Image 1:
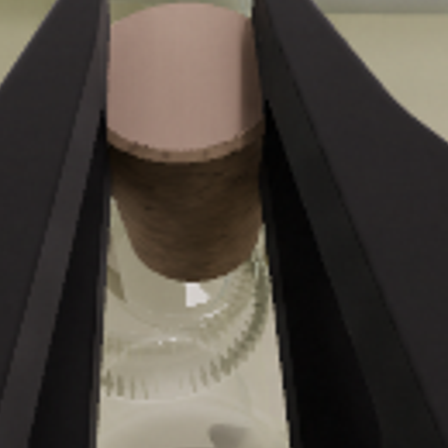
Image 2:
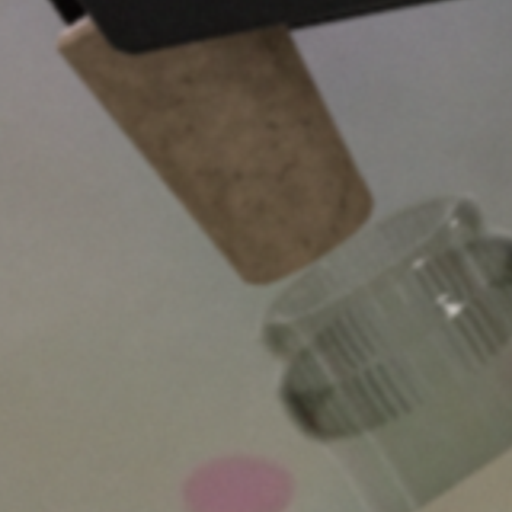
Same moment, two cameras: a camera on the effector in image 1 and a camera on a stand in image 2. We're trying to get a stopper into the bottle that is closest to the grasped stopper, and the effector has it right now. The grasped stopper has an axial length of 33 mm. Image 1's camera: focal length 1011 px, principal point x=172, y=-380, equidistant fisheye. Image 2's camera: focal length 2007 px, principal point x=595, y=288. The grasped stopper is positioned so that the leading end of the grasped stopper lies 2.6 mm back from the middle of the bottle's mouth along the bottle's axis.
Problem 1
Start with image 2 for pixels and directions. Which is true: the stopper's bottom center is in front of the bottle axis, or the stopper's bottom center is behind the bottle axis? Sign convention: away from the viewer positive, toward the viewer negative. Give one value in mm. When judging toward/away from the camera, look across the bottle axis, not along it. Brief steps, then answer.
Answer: Image 2: bottom at x=313, y=246, bottle at x=360, y=256
Image 1: bottom at x=194, y=231, bottle at x=146, y=258
Let g be the gap along the axis, d the offset away from image 2's camera, and s the offset to the right in image 2
s ≈ -3.7 mm
In image 2 it looks 3.7 mm out along the axis: 0.98 g + 0.21 d = 3.7
In image 1 it looks 6.6 mm across the axis (right is positive): 0.96 d - 0.29 s = 6.6
Solving: g = 2.5 mm, d = 5.8 mm
So: +5.8
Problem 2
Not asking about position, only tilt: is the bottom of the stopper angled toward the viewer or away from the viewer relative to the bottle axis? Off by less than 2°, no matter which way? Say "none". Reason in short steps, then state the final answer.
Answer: If it were straight, the stopper would be seen about 79° from end-on
It's seen about 79° from end-on
Its tail end leans 79 - 79 = 0°
So: none
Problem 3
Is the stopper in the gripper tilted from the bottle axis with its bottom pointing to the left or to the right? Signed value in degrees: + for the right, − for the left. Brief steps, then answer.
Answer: Bottom at x=313, y=246
20 mm back along its center line: x=213, y=92
If it were straight, that would be at x=211, y=93
The difference has a component of 2.1 px to the right
At about 9.36 px/mm, that's 2.1 / 9.36 = 0.2 mm
Its tail end leans asin(0.2 / 20) = 1° that way, so its bottom points to the left
So: -1
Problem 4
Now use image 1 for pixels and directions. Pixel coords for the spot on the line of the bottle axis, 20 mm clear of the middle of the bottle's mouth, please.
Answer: x=133, y=175
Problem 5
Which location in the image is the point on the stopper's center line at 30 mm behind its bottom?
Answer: x=184, y=92
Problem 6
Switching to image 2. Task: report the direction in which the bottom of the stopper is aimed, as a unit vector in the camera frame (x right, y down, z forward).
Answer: [0.50, 0.82, 0.28]
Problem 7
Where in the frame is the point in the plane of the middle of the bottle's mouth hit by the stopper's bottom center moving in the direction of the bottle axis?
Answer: x=325, y=265
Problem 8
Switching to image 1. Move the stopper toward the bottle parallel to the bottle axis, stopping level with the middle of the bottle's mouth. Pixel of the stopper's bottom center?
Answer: x=195, y=240
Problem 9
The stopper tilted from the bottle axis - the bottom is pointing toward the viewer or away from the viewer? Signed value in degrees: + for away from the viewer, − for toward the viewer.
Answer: +1
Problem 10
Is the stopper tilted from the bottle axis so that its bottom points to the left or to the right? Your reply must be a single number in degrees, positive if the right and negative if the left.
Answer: 0
